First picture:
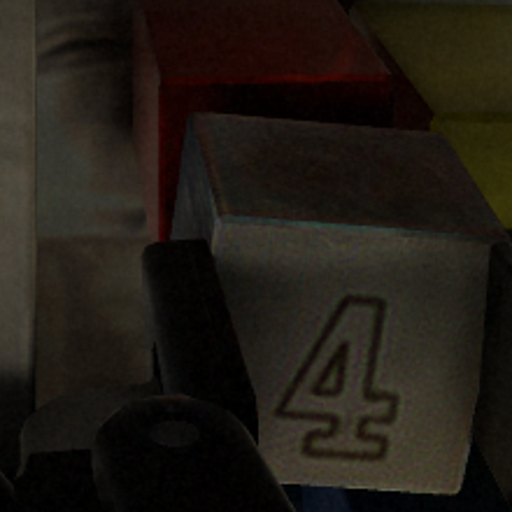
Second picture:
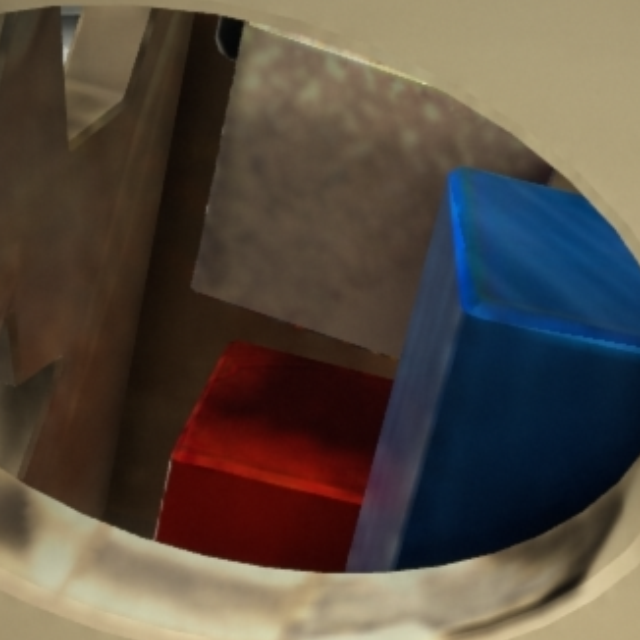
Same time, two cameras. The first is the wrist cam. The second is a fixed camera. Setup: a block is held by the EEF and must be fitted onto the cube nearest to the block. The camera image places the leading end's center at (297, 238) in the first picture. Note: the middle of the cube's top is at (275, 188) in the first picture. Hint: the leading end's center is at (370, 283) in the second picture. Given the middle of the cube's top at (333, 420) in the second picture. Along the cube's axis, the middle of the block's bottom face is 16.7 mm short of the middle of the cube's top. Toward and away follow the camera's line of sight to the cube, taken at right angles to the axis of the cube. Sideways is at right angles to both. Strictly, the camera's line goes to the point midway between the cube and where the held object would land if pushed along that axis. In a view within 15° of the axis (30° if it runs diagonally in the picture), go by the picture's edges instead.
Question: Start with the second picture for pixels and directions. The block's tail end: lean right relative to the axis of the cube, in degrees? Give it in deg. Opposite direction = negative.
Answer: +1
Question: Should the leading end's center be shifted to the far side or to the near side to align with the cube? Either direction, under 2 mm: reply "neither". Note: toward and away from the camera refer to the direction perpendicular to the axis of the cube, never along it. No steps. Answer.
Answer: neither
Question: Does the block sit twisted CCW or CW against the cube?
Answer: It sits twisted 7° CW.
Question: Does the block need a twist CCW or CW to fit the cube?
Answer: It needs a 7° twist CCW.
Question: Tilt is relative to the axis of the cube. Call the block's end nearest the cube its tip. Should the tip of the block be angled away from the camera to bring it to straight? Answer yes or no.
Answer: no
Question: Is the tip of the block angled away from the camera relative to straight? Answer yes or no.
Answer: yes
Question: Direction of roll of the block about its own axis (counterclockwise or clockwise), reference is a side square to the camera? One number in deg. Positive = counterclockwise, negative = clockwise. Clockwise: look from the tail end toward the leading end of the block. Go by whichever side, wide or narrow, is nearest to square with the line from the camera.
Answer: -7
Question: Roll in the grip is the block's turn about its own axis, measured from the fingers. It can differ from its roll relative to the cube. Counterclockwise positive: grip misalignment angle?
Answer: -8°
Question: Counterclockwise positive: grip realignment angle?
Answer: +8°
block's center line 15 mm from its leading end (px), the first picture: (321, 300)
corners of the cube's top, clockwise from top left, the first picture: (158, 78), (397, 73), (387, 293), (158, 298)
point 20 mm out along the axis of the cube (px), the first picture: (299, 250)
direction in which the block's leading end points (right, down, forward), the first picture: [-0.04, -0.36, 0.93]
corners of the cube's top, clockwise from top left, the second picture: (229, 335), (467, 395), (455, 520), (168, 452)
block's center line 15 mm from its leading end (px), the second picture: (406, 153)
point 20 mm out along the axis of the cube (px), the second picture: (375, 254)
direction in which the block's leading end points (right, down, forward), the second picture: [-0.30, 0.85, 0.43]
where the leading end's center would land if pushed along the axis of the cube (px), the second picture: (335, 421)
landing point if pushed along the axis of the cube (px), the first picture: (277, 187)
